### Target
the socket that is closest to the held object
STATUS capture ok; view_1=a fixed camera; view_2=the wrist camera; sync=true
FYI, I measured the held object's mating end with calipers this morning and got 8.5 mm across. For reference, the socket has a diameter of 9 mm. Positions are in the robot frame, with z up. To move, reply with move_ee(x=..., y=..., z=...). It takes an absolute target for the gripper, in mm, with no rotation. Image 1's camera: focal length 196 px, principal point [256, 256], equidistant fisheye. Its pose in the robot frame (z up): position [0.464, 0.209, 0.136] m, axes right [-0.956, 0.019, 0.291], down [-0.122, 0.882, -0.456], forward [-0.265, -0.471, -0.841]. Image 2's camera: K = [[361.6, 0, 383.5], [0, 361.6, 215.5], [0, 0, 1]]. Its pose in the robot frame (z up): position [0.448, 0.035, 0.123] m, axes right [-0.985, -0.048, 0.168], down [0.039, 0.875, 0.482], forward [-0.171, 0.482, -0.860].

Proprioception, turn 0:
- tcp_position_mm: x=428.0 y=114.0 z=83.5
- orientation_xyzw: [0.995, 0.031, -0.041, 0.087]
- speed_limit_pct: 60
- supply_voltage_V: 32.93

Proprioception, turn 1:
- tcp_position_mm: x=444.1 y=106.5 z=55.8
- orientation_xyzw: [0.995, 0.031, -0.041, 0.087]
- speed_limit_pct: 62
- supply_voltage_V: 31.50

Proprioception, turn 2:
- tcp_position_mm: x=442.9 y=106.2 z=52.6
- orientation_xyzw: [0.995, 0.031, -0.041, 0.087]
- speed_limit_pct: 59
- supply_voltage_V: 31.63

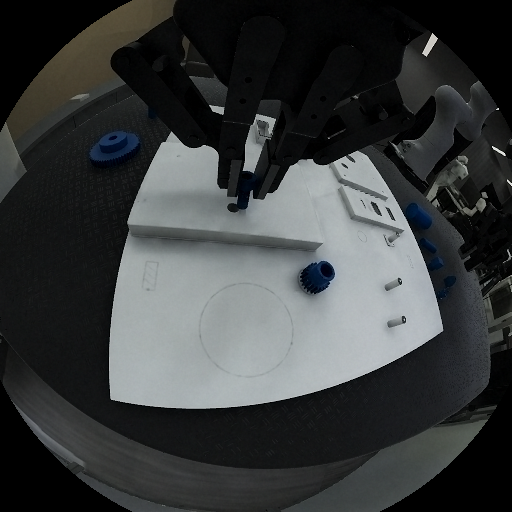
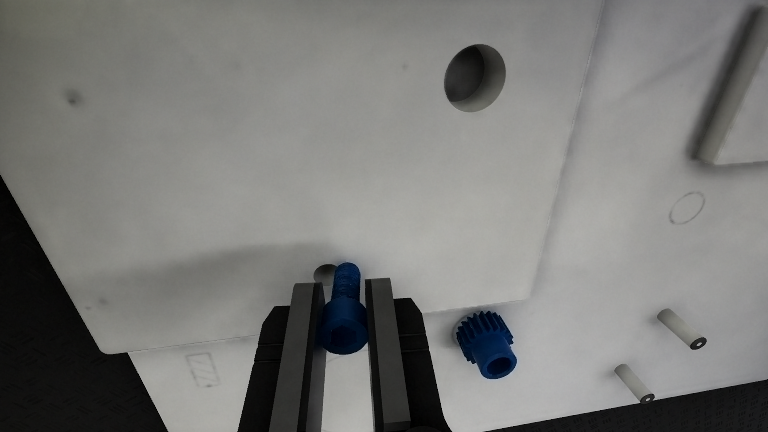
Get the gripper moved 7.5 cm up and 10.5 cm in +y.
move_ee(x=442.9, y=211.2, z=127.6)
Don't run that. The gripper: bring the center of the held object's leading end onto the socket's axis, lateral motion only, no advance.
move_ee(x=449.3, y=107.9, z=52.6)
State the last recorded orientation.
[0.995, 0.031, -0.041, 0.087]
